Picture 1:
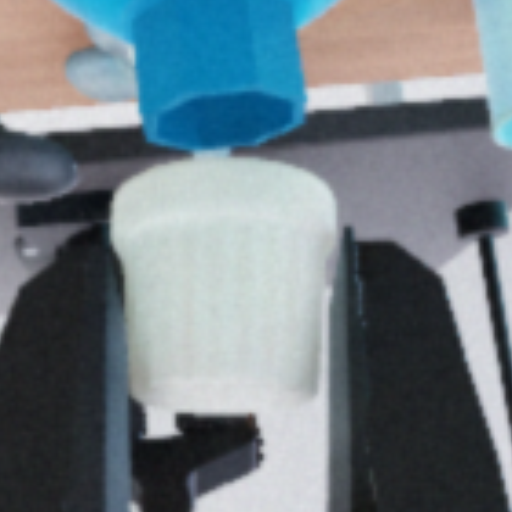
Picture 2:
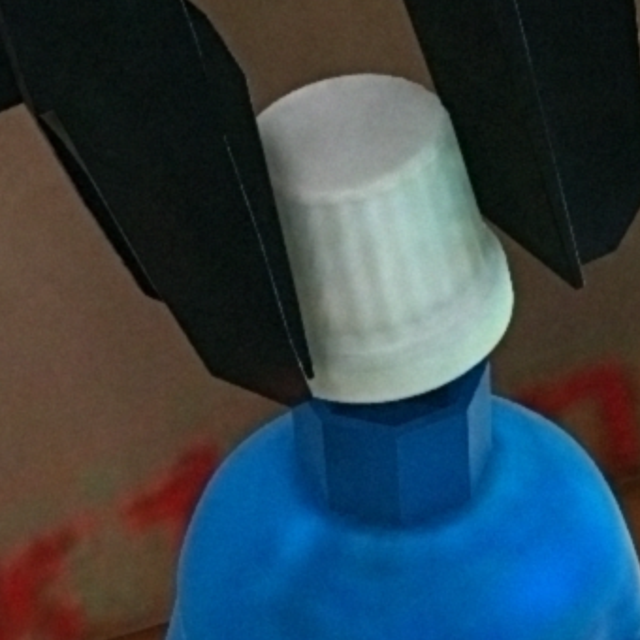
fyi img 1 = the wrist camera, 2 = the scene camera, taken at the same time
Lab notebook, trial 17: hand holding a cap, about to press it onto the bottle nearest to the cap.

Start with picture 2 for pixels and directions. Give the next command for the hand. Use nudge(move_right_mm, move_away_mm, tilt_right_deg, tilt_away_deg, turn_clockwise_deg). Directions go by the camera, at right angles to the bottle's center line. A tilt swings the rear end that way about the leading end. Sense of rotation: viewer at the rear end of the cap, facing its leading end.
nudge(0.0, 2.9, 8, -3, 0)
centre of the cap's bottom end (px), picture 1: (223, 200)
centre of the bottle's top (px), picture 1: (224, 121)
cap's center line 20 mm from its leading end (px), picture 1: (224, 368)
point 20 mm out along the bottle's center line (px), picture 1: (244, 288)
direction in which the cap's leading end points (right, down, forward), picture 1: [0.01, -0.89, 0.46]
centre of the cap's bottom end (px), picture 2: (386, 322)
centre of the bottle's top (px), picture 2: (389, 367)
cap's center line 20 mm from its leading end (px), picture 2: (348, 162)
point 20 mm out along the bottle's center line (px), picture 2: (380, 217)
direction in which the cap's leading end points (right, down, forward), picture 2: [0.20, 0.81, 0.55]
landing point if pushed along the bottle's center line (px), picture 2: (390, 386)
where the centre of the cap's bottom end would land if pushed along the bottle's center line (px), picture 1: (215, 130)
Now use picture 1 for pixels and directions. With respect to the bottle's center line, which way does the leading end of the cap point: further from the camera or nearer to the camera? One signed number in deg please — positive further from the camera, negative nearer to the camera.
+6
